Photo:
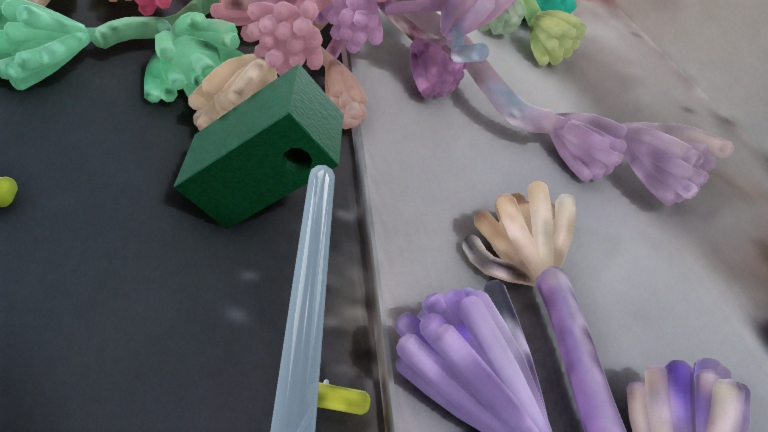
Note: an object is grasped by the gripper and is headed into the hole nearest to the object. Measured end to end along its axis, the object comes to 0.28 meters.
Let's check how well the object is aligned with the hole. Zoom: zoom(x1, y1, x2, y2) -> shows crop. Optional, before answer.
zoom(240, 120, 380, 260)
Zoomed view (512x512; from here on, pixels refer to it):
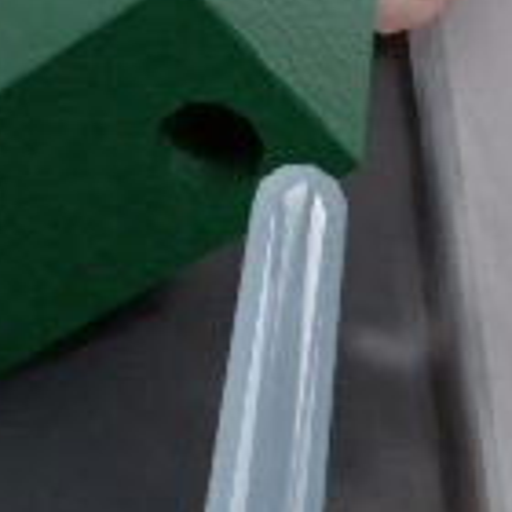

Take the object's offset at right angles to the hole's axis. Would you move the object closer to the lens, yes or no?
Yes

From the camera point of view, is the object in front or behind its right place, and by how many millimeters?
Behind, 1 mm

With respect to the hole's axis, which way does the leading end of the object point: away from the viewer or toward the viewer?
Away

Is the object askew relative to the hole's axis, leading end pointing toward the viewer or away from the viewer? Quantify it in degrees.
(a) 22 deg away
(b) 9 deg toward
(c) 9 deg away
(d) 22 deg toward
c

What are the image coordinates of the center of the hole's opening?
[209, 146]

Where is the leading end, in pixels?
[301, 189]

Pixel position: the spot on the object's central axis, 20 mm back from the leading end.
[284, 339]

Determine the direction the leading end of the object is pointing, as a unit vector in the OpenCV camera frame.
[-0.03, -0.56, 0.83]

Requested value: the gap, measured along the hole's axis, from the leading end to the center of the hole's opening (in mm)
2 mm

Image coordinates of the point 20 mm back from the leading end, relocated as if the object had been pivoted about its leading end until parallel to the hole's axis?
[279, 375]

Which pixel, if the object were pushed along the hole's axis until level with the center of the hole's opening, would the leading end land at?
[303, 176]

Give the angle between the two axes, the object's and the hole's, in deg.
9 deg
